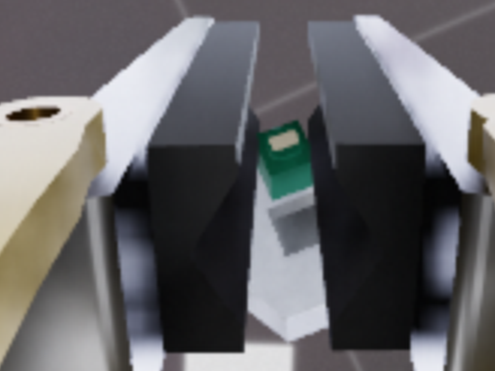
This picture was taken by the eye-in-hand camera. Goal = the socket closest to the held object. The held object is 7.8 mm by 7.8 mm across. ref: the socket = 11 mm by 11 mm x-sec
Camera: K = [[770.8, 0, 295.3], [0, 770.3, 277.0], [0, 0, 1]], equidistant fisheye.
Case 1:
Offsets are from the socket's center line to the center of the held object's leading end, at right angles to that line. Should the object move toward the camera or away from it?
away
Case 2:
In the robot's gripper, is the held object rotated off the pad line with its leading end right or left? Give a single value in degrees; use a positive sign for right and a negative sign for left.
1
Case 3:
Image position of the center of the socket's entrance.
[301, 223]
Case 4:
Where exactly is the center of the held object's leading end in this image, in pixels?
[285, 173]
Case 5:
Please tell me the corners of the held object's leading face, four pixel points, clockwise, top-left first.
[255, 162], [297, 146], [315, 185], [271, 201]
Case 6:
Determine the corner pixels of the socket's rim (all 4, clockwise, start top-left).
[266, 209], [315, 190], [336, 237], [285, 256]
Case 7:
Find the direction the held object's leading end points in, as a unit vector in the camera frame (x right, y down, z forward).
[0.00, 0.31, 0.95]
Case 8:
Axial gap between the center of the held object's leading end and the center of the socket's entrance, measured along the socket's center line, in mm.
27.7 mm
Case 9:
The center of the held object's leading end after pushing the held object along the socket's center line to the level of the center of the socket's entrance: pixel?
[289, 230]
